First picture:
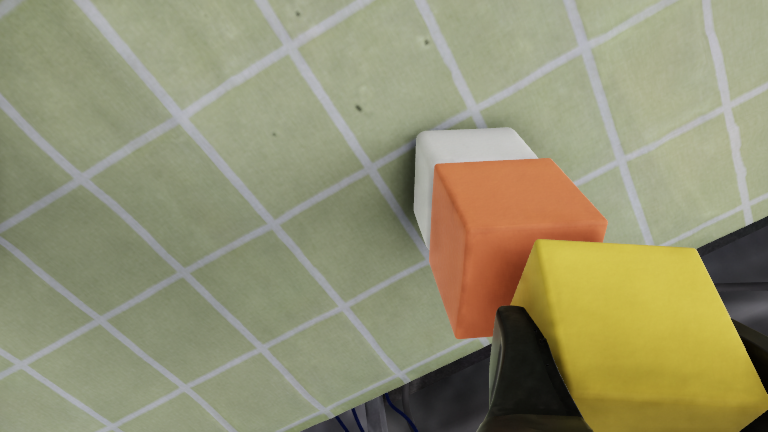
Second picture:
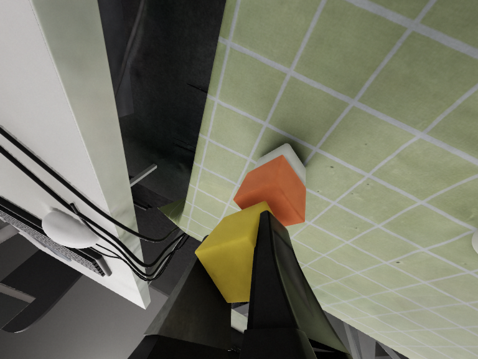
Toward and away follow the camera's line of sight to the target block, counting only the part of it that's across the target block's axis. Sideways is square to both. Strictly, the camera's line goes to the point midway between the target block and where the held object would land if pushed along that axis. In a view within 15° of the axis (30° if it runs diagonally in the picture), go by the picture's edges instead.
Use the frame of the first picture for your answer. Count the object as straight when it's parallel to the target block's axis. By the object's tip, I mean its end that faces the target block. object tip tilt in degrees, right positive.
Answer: 15

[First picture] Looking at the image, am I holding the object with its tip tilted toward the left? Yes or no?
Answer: No

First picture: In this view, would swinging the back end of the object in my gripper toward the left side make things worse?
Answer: Yes

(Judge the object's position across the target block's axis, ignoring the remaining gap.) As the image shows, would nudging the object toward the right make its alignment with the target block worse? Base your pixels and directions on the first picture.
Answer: Yes

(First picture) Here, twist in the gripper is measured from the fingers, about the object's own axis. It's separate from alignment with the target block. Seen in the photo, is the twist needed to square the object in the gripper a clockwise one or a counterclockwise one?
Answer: It's a counterclockwise twist.

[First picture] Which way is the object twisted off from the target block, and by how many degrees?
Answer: Clockwise, 2°

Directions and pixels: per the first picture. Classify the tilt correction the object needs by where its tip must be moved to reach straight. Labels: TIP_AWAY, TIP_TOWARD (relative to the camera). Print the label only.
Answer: TIP_AWAY
